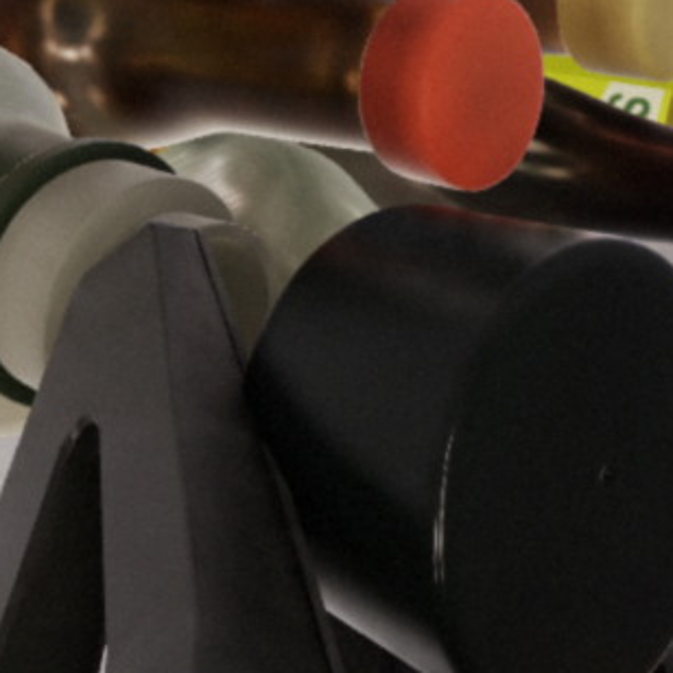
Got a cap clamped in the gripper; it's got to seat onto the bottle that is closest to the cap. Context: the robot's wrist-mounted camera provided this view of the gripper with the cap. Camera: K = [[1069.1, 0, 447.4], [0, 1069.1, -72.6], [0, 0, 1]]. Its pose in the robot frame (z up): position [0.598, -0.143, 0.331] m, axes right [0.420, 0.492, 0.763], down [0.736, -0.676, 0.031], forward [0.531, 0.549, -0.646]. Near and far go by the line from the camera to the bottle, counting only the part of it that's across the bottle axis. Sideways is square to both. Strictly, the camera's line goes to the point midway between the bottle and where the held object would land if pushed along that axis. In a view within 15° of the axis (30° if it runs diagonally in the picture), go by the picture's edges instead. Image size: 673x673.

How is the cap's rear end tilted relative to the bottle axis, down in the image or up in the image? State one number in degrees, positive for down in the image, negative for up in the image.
-1
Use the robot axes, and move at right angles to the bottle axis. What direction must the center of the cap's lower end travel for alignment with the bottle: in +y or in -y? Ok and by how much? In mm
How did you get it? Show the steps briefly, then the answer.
Move down in the image ≈ 0.6 mm, along [0.26, -0.97, 0.00]
Move away from the camera ≈ 1.8 mm, along [0.97, 0.26, 0.00]
y: 0.6 × -0.97 + 1.8 × 0.26 = -0.1 mm
Final answer: 0.1 mm -y
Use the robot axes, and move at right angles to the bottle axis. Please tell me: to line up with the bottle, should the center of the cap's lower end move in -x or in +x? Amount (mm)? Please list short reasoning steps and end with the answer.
Move down in the image ≈ 0.6 mm, along [0.26, -0.97, 0.00]
Move away from the camera ≈ 1.8 mm, along [0.97, 0.26, 0.00]
x: 0.6 × 0.26 + 1.8 × 0.97 = 1.9 mm
Final answer: 1.9 mm +x
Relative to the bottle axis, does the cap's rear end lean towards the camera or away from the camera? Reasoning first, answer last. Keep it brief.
Leading end at (395, 394)
20 mm back along its center line: (584, 466)
If it were straight, that would be at (606, 485)
The difference has a component of 23.4 px towards the camera
At about 7.1 px/mm, that's 23.4 / 7.1 = 3.3 mm
Its rear end leans asin(3.3 / 20) = 9° that way, so its leading end points away from the camera
Final answer: Towards
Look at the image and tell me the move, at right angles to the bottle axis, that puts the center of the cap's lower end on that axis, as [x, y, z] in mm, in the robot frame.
[1.9, -0.1, 0.0]
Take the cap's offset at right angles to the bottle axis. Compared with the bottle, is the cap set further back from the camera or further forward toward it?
Further forward
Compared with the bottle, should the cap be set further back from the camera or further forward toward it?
Further back
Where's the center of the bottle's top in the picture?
(207, 321)
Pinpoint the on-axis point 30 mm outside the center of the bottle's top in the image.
(439, 422)
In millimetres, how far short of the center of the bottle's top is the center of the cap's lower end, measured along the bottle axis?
26.2 mm
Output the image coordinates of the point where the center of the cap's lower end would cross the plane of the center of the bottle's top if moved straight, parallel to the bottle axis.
(197, 310)
